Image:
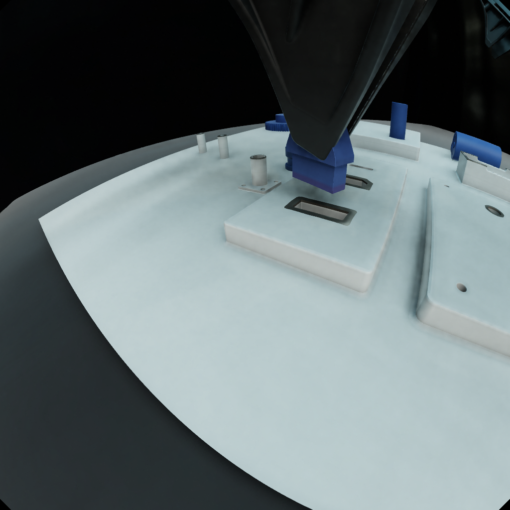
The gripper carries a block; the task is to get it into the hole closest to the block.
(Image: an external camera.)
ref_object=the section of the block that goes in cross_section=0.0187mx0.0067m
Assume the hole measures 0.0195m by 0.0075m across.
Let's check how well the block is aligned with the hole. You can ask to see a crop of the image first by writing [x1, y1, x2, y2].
[260, 160, 360, 260]
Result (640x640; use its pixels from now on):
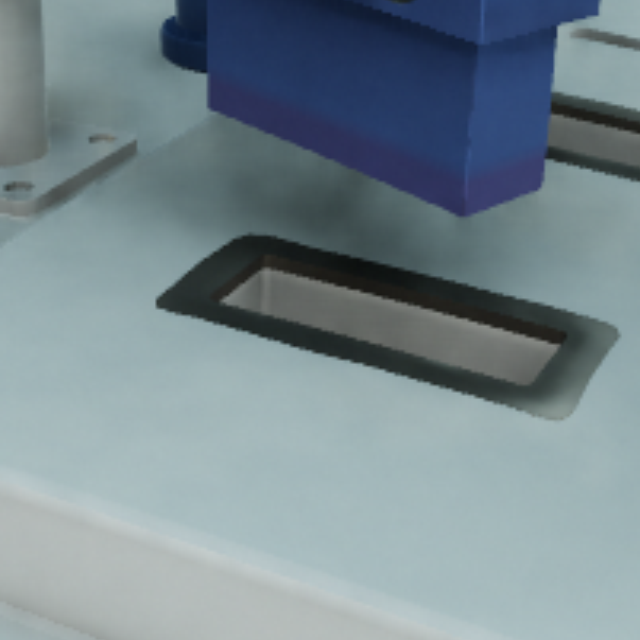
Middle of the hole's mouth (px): (387, 314)
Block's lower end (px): (368, 145)
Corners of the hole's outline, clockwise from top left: (203, 299), (263, 252), (571, 332), (529, 388)
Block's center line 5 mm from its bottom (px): (373, 58)
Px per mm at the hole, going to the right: 17.8
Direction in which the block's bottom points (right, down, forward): [0.06, 0.78, 0.62]
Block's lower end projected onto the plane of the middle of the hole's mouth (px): (360, 303)

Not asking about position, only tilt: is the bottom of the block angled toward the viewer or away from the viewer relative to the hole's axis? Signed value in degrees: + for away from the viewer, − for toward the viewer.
+1.2

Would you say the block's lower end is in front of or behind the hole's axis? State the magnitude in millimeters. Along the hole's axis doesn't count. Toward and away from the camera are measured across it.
Behind, 1.1 mm

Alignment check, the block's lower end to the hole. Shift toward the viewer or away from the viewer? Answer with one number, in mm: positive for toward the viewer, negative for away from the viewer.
+1.1

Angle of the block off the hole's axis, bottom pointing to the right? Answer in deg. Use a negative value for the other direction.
-0.8

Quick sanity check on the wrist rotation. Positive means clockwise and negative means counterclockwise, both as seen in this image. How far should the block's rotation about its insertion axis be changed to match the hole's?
-18.7°
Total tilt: 1.4 deg
